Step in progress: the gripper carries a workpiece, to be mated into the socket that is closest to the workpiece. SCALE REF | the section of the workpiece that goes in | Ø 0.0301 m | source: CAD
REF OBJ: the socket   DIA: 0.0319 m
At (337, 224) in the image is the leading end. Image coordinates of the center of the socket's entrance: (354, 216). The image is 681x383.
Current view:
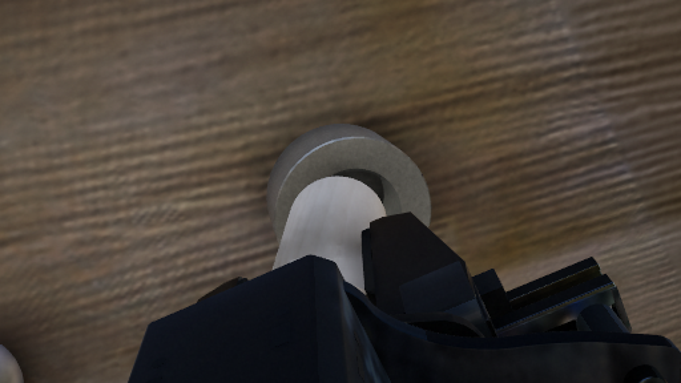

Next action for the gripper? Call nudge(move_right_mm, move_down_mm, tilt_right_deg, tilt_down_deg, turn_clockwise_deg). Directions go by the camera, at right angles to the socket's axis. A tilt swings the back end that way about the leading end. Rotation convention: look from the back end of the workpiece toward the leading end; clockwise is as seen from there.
nudge(8.6, 2.4, 11, 0, 0)
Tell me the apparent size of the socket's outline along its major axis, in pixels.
98 px
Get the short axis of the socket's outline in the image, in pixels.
91 px
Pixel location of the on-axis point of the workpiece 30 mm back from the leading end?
(335, 255)
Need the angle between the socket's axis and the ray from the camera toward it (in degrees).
19°
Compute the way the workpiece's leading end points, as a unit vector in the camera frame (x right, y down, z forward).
[0.01, -0.23, 0.97]
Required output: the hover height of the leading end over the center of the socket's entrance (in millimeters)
17 mm
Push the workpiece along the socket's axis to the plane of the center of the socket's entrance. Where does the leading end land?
(328, 210)
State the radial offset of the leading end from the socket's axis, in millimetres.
9 mm
